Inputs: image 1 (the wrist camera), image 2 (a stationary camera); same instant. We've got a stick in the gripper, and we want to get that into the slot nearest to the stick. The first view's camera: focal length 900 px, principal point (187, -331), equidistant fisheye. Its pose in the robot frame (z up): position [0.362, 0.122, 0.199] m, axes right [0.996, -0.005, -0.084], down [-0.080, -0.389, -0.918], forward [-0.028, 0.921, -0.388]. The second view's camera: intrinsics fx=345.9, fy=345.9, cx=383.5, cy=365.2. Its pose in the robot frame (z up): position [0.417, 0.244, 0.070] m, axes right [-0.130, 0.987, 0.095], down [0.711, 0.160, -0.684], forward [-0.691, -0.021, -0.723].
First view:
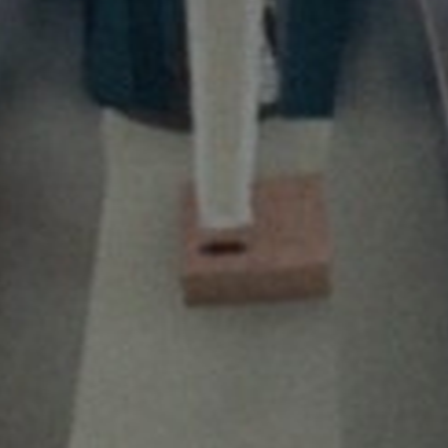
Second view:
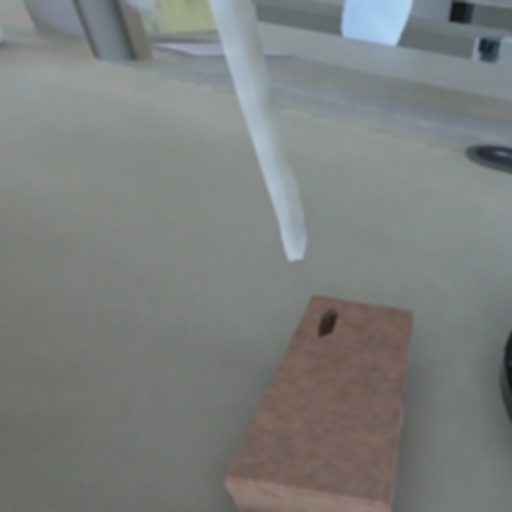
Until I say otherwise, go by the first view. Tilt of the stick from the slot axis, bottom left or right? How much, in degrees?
Left, 3 deg

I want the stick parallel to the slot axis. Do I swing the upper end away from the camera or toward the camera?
Away

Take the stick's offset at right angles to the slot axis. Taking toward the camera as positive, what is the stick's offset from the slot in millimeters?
4.7 mm

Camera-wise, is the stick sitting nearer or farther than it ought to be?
nearer

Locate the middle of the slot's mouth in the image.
(222, 248)

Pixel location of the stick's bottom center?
(224, 224)

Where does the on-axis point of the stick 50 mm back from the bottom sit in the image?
(227, 109)

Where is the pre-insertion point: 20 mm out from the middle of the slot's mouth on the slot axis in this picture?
(217, 201)

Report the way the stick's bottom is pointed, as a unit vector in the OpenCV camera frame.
[0.03, 0.84, 0.54]

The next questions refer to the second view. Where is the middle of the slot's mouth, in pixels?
(328, 322)

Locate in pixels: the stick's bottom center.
(301, 249)

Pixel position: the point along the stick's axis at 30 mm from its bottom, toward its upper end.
(241, 40)

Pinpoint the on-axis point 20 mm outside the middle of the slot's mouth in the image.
(325, 241)

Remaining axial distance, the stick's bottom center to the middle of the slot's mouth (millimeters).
18.2 mm

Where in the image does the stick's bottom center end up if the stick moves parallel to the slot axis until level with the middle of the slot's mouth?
(307, 322)

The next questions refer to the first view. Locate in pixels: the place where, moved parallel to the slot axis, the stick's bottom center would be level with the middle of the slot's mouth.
(229, 265)
